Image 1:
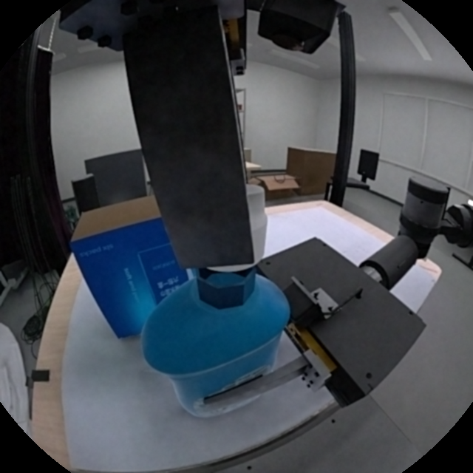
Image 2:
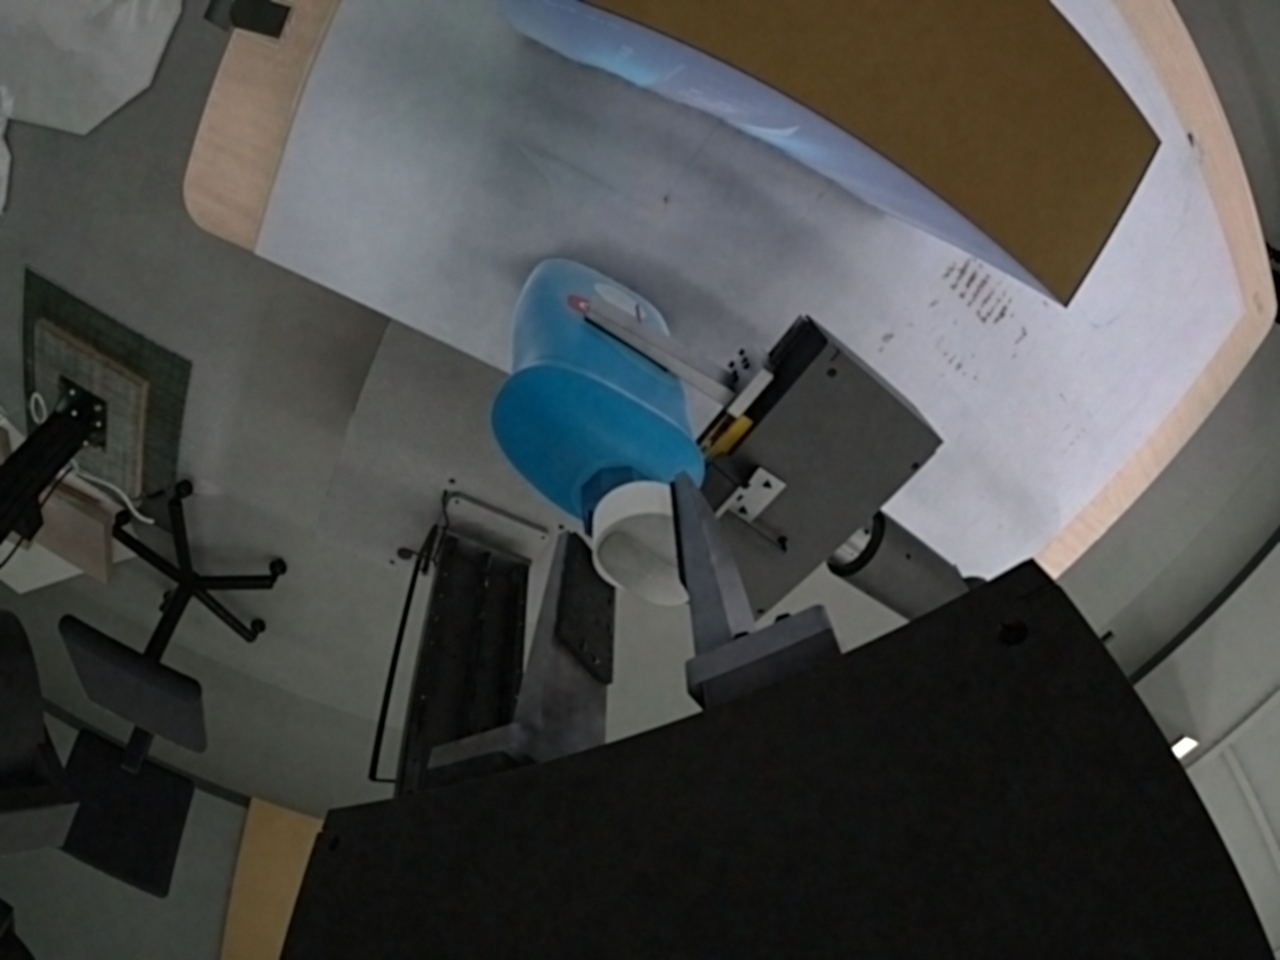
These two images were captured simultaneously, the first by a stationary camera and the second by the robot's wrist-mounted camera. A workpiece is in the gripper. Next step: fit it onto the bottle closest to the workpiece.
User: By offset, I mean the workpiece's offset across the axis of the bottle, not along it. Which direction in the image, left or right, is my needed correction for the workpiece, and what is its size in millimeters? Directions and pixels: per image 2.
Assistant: Left, 7 mm
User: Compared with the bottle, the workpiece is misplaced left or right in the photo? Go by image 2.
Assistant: Right
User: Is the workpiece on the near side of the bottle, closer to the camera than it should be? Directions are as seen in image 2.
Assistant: Yes
